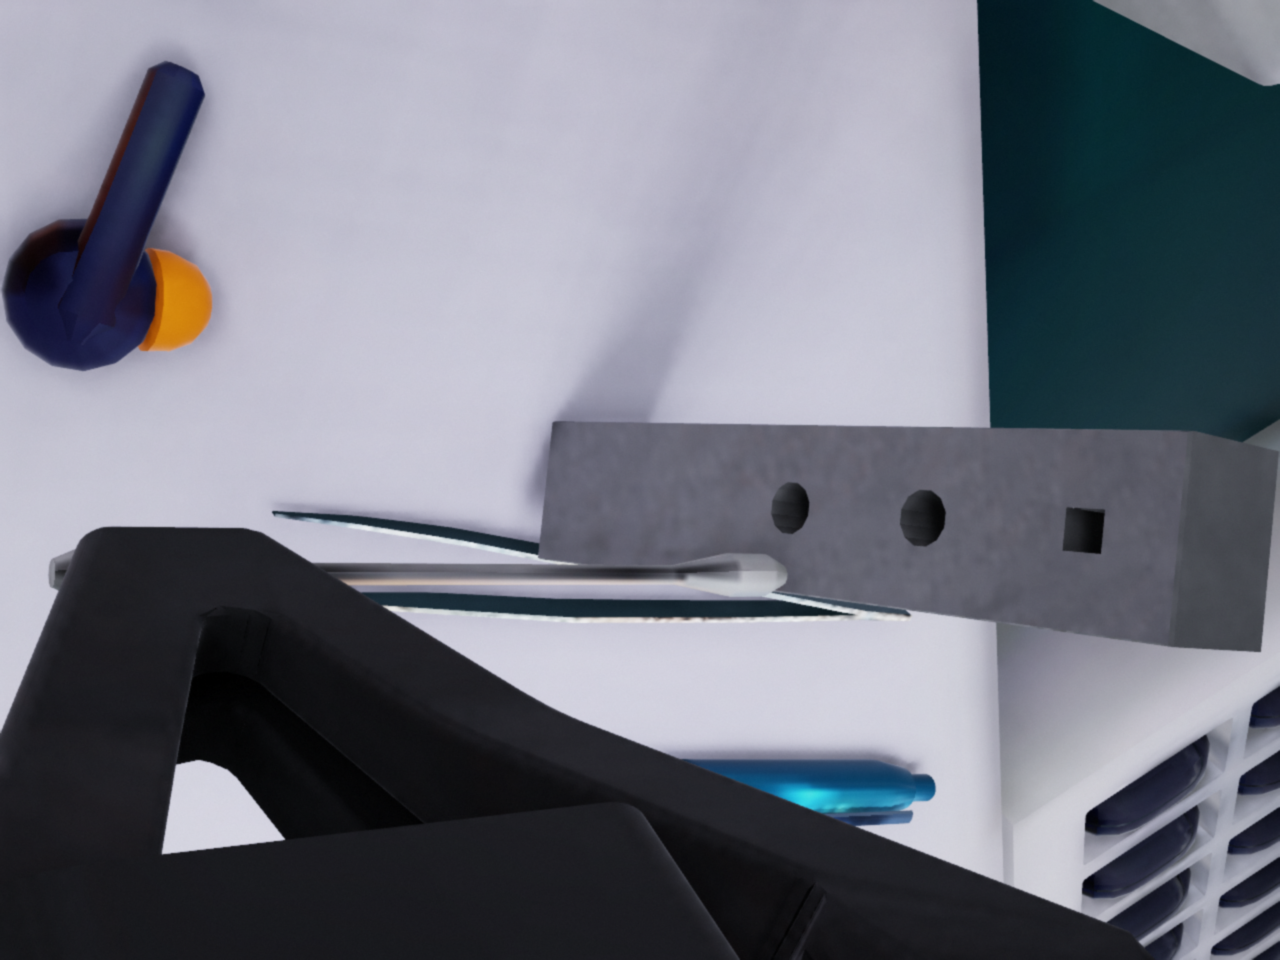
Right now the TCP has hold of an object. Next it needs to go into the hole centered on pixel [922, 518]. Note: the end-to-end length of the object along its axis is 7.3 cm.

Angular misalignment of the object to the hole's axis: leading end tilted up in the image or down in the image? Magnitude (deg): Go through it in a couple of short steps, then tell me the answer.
Leading end at (780,575)
50 mm back along its center line: (332,573)
If it were straight, that would be at (360,537)
The difference has a component of 40.9 px down in the image
At about 11.84 px/mm, that's 40.9 / 11.84 = 3.5 mm
Its tail end leans asin(3.5 / 50) = 4° that way, so its leading end points up in the image
So: up, 4°

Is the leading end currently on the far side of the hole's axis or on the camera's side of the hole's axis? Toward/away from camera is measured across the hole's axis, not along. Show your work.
Leading end at (780,575), hole at (922,518)
Gap along the axis ≈ 15.1 mm
Pushed straight in, it lands at (875,583)
Its miss has a component of 40.0 px away from the camera
Scale that way ≈ 7.05 px/mm
Offset = 40.0 / 7.05 = 5.7 mm
So: far side

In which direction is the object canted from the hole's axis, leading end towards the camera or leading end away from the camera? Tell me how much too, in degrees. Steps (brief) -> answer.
If it were straight, the object would be seen about 44° from end-on
It's seen about 50° from end-on
Its tail end leans 50 - 44 = 6° away from the camera, so its leading end points towards the camera
So: towards, 6°

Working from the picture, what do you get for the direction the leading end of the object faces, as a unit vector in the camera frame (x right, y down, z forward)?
[0.82, 0.04, 0.57]

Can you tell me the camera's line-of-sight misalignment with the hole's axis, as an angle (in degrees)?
39°

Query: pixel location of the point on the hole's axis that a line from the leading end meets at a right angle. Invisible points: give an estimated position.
(828,505)
